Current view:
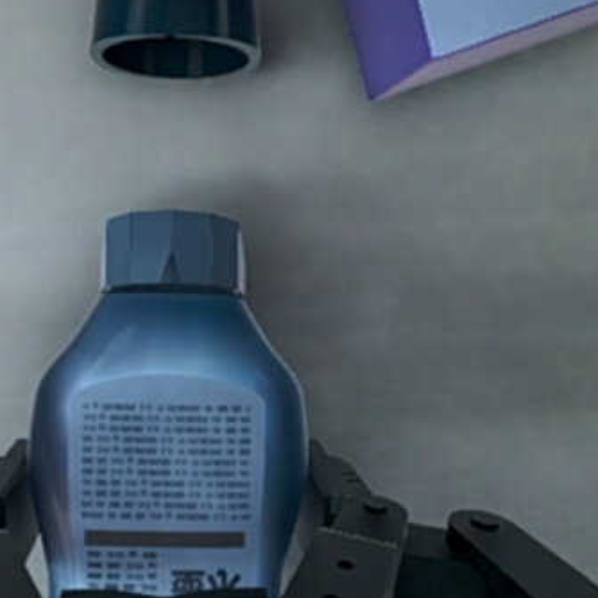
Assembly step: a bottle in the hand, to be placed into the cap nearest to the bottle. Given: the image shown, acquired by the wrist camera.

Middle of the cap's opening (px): [176, 60]
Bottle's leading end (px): [173, 229]
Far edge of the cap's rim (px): [175, 78]
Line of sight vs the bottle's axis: 75 degrees
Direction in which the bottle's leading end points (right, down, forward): [0.02, -1.00, 0.02]
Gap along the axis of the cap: 38.7 mm
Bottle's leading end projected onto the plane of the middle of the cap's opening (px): [175, 56]

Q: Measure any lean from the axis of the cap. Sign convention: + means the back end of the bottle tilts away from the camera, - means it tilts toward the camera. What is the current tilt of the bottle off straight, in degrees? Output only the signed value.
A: -15

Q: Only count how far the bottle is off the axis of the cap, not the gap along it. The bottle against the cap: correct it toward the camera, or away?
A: away

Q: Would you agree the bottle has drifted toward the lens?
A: Yes
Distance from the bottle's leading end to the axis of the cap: 2.6 mm
